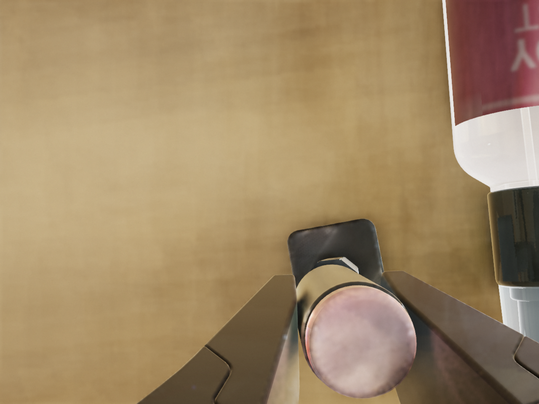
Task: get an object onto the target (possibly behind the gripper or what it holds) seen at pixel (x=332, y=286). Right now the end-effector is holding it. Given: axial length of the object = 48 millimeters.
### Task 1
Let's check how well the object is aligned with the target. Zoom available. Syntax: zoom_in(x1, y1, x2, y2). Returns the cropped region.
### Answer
zoom_in(240, 220, 410, 390)
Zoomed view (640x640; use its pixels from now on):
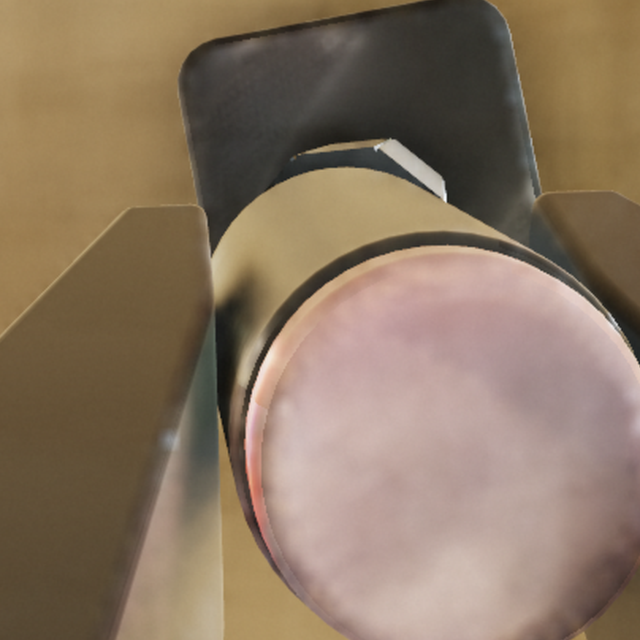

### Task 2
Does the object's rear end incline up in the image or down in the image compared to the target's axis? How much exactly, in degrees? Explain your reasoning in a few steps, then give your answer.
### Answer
Leading end at (346, 313)
30 mm back along its center line: (406, 393)
If it were straight, that would be at (316, 378)
The difference has a component of 14.4 px down in the image
At about 22.81 px/mm, that's 14.4 / 22.81 = 0.6 mm
Its rear end leans asin(0.6 / 30) = 1° that way, so its leading end points up in the image
Answer: Down, 1°

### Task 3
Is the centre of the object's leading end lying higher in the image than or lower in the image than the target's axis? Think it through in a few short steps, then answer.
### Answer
Leading end at (346, 313), target at (346, 251)
Gap along the axis ≈ 2.4 mm
Pushed straight on, it lands at (348, 310)
Its miss has a component of 58.4 px down in the image
Scale that way ≈ 16.91 px/mm
Offset = 58.4 / 16.91 = 3.5 mm
Answer: Lower

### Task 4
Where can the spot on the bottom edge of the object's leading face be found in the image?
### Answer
(348, 462)

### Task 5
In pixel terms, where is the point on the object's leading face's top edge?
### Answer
(345, 167)

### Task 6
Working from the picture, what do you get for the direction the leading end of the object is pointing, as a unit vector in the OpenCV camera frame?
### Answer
[0.02, 0.06, 1.00]
